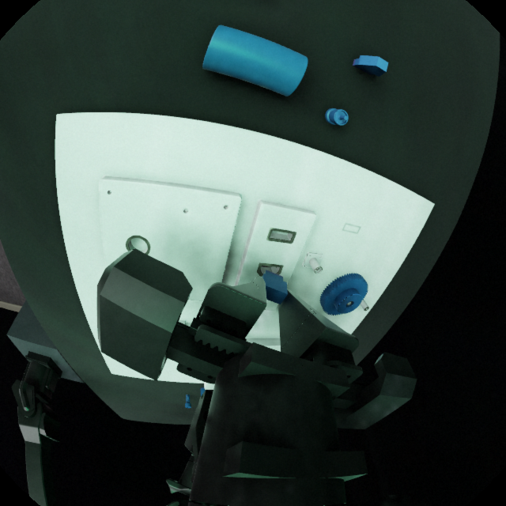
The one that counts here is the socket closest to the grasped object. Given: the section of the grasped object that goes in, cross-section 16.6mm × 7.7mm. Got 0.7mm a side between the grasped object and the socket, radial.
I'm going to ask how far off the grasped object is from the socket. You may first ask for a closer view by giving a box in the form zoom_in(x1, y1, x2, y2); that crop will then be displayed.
zoom_in(220, 230, 320, 330)
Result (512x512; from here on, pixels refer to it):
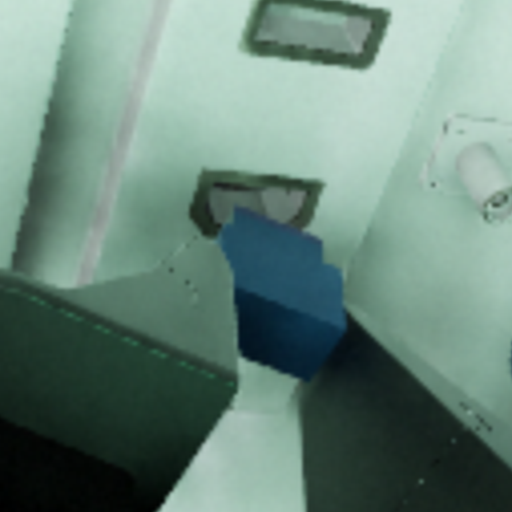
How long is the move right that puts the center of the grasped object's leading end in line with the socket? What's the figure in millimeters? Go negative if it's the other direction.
-1.0
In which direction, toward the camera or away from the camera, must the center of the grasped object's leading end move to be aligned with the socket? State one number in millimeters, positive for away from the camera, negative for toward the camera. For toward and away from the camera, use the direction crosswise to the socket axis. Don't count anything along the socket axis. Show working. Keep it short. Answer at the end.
Leading end at (269, 239), socket at (252, 208)
Gap along the axis ≈ 12.1 mm
Pushed straight in, it lands at (254, 195)
Its miss has a component of 11.9 px toward the camera
Scale that way ≈ 4.2 px/mm
Offset = 11.9 / 4.2 = 2.8 mm
=> 2.8
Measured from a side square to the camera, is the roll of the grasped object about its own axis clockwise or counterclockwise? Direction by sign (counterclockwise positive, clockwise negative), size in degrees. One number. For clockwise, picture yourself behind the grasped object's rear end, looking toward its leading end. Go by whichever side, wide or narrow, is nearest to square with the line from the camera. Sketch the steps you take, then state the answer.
Across its leading end, its midline runs from (225, 221) to (313, 256)
Square to the camera, that would run from (221, 238) to (318, 240)
So it's rolled about 24° clockwise
=> -24
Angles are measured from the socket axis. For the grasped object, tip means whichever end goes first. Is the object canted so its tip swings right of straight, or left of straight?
Right
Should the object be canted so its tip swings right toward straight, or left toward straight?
Left
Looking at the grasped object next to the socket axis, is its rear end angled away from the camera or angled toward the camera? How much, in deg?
Toward, 13°
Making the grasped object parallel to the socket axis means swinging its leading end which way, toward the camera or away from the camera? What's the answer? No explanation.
Toward
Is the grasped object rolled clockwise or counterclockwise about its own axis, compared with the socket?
Clockwise
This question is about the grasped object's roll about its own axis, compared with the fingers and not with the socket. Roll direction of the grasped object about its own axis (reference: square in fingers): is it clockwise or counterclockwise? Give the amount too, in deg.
Counterclockwise, 3°
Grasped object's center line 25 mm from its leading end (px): (267, 327)
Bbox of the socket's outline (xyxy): [204, 182, 306, 231]
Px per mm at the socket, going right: 5.5
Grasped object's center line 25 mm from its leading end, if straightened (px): (306, 343)
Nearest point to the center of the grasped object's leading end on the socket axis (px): (268, 252)
